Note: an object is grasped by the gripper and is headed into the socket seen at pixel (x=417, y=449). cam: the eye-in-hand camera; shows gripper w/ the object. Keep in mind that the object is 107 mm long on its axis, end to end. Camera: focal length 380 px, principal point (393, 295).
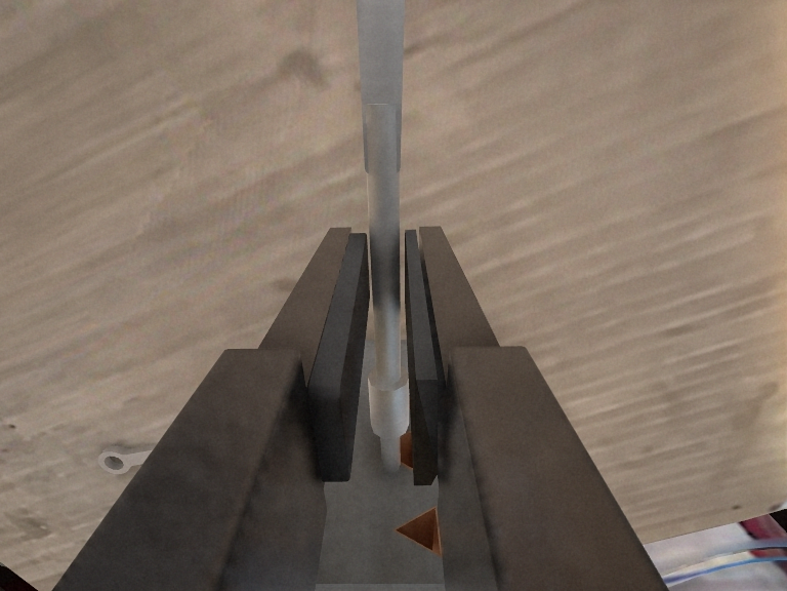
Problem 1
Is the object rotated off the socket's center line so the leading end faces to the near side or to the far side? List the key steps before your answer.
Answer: Leading end at (391, 464)
50 mm back along its center line: (387, 298)
If it were straight, that would be at (389, 287)
The difference has a component of 10.6 px to the near side
At about 2.01 px/mm, that's 10.6 / 2.01 = 5.3 mm
Its rear end leans asin(5.3 / 50) = 6° that way, so its leading end points to the far side
Answer: far side
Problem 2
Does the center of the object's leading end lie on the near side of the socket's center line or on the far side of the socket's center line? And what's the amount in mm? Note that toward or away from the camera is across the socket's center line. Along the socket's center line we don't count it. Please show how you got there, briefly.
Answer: Leading end at (391, 464), socket at (417, 449)
Gap along the axis ≈ 1.4 mm
Pushed straight in, it lands at (391, 468)
Its miss has a component of 19.4 px to the near side
Scale that way ≈ 2.97 px/mm
Offset = 19.4 / 2.97 = 6.5 mm
Answer: near side, 6.5 mm
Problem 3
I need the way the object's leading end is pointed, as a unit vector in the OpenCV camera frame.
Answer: [0.01, 0.87, 0.50]
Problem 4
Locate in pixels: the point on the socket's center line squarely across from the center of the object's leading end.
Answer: (417, 445)
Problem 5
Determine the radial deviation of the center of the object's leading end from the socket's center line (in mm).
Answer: 9.7 mm
